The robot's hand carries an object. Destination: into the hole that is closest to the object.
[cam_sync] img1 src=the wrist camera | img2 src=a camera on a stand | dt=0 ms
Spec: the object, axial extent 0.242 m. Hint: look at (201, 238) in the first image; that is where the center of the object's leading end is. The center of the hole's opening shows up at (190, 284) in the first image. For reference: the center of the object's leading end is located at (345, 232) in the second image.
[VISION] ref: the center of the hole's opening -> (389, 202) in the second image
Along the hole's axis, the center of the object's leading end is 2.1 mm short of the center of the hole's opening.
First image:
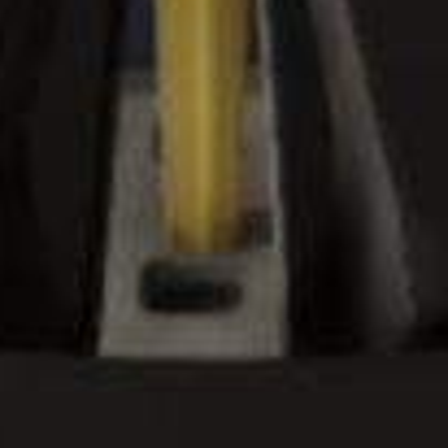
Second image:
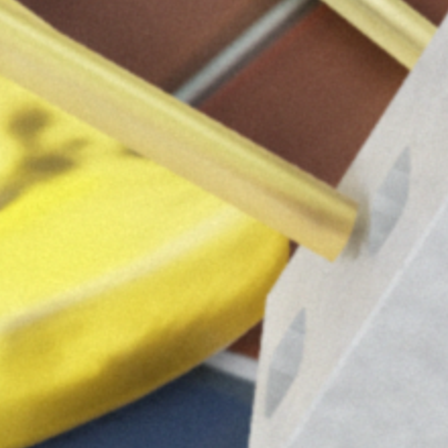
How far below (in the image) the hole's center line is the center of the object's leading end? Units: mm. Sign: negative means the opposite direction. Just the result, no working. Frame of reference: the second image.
5
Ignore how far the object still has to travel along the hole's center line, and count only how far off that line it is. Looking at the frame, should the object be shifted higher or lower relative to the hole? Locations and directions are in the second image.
Higher
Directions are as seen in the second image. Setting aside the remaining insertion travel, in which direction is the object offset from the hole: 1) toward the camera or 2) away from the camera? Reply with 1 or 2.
2
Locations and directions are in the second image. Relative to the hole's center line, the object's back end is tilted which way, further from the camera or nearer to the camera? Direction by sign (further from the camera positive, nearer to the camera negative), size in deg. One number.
5
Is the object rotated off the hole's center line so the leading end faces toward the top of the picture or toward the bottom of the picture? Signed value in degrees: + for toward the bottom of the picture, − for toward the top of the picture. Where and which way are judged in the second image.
5
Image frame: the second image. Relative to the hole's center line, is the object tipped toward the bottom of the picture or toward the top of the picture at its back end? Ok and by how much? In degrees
Up, 5°
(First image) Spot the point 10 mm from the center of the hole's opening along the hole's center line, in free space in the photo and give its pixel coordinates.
(182, 258)
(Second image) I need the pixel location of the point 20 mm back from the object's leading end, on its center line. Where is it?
(196, 148)
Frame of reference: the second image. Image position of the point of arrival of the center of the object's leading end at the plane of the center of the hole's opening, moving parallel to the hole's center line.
(361, 239)
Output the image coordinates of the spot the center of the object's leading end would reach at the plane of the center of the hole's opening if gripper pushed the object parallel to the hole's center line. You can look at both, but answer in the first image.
(202, 243)
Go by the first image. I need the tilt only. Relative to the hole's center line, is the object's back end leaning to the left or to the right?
Right
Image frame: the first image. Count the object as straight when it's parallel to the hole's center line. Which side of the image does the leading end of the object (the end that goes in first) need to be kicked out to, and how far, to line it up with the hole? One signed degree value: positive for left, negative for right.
-6°
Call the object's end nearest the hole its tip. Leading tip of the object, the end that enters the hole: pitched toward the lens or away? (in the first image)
Away
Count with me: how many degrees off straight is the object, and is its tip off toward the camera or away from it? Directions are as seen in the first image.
3 degrees, away from the camera.
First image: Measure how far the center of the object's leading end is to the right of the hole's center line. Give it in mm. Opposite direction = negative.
3
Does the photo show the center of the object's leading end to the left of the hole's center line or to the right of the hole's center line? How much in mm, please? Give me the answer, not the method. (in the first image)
Right, 3 mm
